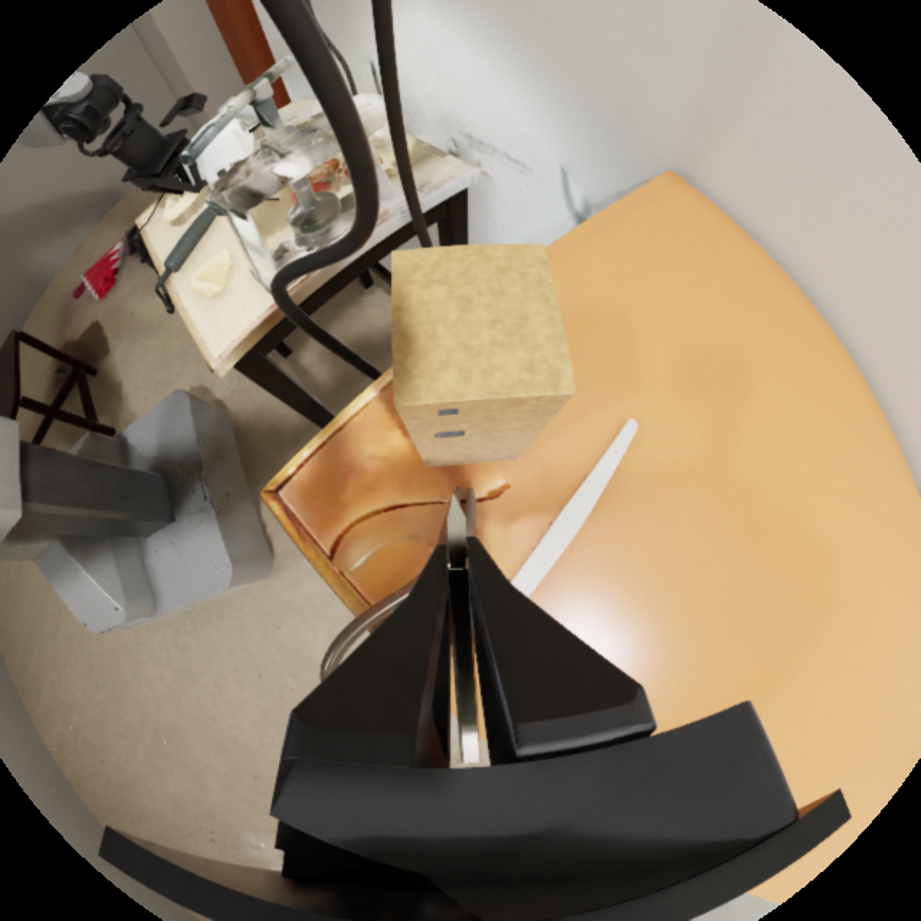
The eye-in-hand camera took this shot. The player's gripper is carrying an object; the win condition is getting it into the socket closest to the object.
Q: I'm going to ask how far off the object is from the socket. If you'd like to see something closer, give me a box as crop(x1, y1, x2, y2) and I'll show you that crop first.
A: crop(300, 390, 510, 600)
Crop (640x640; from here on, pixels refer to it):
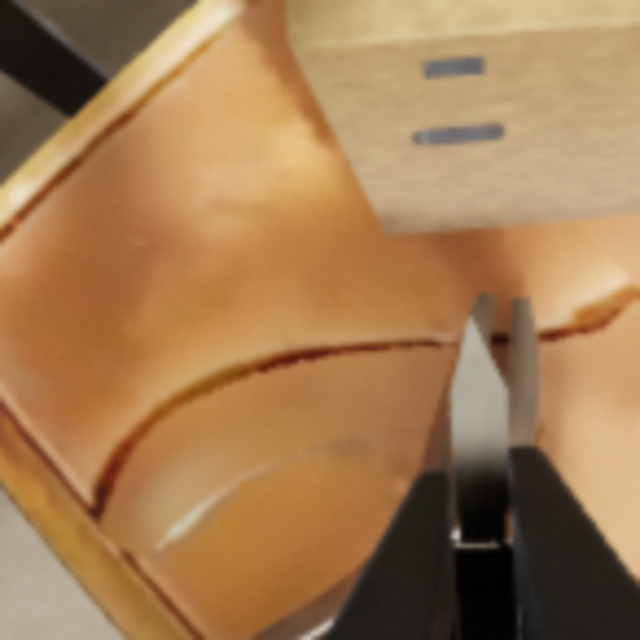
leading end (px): (470, 315)
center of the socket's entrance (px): (459, 135)
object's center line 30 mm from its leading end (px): (487, 598)
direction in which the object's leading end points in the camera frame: [-0.06, -0.99, 0.14]
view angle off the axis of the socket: 76 deg
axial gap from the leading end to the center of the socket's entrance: 17.8 mm
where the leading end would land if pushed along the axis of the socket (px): (456, 149)
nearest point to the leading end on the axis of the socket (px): (473, 309)
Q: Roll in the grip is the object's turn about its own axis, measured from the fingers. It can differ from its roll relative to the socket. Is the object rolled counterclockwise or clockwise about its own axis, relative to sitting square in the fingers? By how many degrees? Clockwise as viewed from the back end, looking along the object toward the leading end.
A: Can't tell exactly from this view: somewhere between 19 deg clockwise and 12 deg counterclockwise. A closer look or another angle would help.
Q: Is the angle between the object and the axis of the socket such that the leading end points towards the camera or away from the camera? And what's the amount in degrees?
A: towards, 2 deg
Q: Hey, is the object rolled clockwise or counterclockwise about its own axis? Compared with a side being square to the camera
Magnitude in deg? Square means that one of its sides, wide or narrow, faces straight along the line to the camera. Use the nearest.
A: Hard to tell from this view: probably between 18 deg clockwise and 13 deg counterclockwise. I'd look again from closer, or from another side.
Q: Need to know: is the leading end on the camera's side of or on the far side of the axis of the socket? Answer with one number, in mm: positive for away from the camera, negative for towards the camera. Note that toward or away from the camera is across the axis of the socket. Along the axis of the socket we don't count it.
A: 6.1
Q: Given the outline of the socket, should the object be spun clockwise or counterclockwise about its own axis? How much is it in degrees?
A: Unclear from this view: probably between 4 deg counterclockwise and 34 deg counterclockwise. A closer look or another angle would help.
